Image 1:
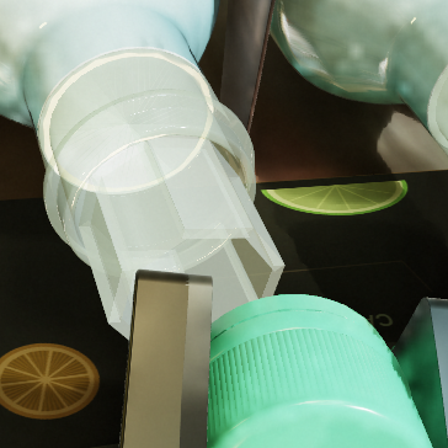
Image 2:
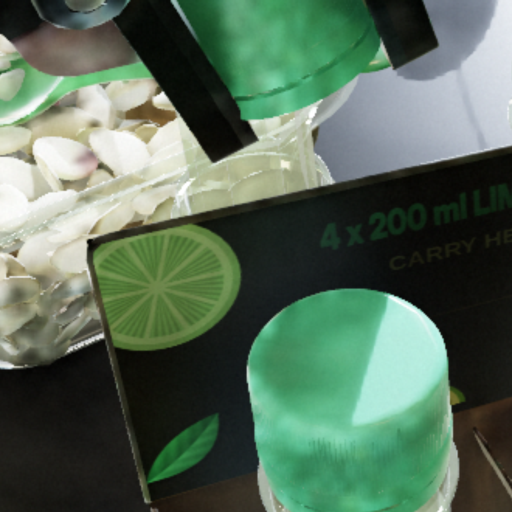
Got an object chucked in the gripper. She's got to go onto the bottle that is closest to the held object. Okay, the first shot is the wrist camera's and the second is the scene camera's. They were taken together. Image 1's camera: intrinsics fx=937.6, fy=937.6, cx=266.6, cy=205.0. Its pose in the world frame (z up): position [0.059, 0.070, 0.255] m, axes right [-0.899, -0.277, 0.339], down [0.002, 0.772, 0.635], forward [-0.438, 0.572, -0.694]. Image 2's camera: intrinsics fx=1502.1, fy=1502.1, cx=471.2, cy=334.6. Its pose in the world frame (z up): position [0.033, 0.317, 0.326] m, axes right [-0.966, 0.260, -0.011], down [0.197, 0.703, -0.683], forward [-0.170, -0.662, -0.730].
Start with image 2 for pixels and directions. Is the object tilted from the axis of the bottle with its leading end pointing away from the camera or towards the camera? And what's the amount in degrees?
13° towards
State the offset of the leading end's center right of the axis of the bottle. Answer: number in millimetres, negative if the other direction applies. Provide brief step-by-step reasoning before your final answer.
Leading end at [302, 70], bottle at [241, 110]
Gap along the axis ≈ 9.7 mm
Pushed straight on, it lands at [308, 125]
Its miss has a component of 64.1 px right
Scale that way ≈ 6.86 px/mm
Offset = 64.1 / 6.86 = 9.3 mm
So: 9.3
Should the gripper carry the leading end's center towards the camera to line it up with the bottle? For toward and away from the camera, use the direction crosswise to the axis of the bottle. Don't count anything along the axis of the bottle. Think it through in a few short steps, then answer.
Image 2: leading end at [302, 70], bottle at [241, 110]
Image 1: leading end at [285, 390], bottle at [198, 294]
Let g be the gap along the axis, d the offset away from image 2's camera, and s the offset to the right in image 2
s ≈ 9.3 mm
In image 2 it looks 4.4 mm out along the axis: 0.79 g + 0.61 d - 0.02 s = 4.4
In image 1 it looks 13.6 mm out along the axis: 0.76 g - 0.54 d + 0.37 s = 13.6
Solving: g = 9.7 mm, d = -5.1 mm
So: no
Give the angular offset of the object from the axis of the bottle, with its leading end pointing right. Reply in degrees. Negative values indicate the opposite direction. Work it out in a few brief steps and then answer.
Leading end at [302, 70]
10 mm back along its center line: [271, 9]
If it were straight, that would be at [295, 11]
The difference has a component of 23.4 px left
At about 7.34 px/mm, that's 23.4 / 7.34 = 3.2 mm
Its tail end leans asin(3.2 / 10) = 19° that way, so its leading end points right
So: 19
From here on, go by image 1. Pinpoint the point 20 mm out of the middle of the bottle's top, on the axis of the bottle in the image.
[258, 441]
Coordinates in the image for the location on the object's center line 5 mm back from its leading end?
[291, 418]
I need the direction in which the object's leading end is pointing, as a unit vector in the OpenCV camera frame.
[-0.11, -0.39, 0.91]
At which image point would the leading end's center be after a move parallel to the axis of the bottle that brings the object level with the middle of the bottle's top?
[256, 327]
